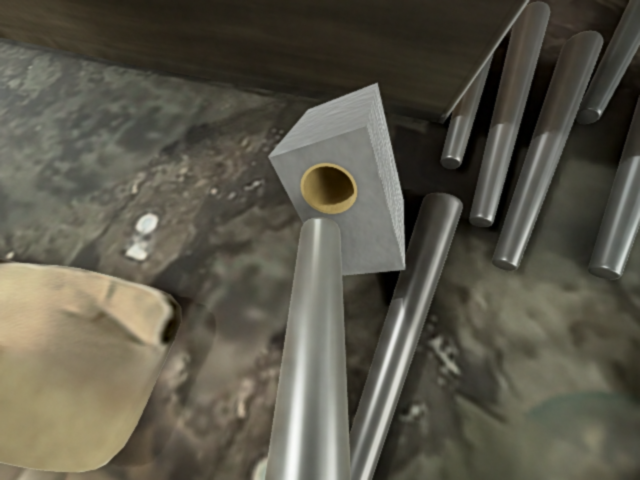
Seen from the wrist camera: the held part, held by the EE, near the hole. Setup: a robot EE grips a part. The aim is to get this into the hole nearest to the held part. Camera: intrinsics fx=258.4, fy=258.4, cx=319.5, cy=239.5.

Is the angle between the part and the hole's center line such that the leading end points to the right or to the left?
Left
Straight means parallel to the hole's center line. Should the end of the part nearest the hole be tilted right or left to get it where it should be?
right
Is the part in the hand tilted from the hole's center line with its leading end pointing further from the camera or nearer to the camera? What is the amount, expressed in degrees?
Nearer, 7.7 degrees
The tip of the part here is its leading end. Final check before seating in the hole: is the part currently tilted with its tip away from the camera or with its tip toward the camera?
It is tilted with its tip 7.7° toward the camera.
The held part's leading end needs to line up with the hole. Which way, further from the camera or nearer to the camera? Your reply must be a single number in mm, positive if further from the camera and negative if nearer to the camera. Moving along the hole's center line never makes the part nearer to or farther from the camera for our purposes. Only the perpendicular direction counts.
-6.2
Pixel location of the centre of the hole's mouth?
[328, 190]
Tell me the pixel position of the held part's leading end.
[320, 228]
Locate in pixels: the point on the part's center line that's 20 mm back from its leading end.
[317, 298]
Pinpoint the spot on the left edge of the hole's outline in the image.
[304, 181]
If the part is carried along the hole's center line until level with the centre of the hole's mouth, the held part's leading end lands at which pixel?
[327, 209]
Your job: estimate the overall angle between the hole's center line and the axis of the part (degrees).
14.8 degrees
